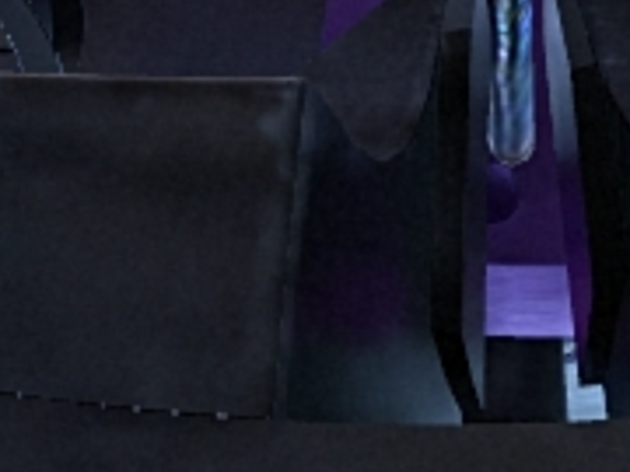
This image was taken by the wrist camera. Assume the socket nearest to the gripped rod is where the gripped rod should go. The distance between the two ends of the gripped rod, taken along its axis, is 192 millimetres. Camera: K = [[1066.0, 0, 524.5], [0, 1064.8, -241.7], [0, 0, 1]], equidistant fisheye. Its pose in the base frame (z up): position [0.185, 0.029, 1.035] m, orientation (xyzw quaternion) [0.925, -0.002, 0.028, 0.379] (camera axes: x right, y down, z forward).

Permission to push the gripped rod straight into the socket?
No. Shift the gripped rod 4 mm left and 6 mm towards the camera. Then push it straight in.

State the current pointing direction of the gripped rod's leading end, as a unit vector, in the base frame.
[0.00, -1.00, 0.01]

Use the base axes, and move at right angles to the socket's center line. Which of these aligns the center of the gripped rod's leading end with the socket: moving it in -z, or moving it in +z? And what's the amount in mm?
+z, 6 mm

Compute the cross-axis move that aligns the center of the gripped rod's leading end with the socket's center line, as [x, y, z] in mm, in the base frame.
[-4.4, -0.1, 5.8]

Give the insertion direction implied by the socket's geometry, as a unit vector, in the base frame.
[0.02, -1.00, 0.00]

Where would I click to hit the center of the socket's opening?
(489, 193)

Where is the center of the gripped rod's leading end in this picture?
(511, 142)

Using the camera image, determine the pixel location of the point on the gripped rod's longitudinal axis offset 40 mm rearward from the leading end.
(513, 26)

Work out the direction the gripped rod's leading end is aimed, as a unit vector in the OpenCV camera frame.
[-0.02, 0.72, 0.69]

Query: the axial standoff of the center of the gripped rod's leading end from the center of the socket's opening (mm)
10 mm

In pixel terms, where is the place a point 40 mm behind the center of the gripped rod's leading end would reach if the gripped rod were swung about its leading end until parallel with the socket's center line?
(507, 29)

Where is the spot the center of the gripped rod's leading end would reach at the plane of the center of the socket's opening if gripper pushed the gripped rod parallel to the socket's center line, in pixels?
(512, 164)
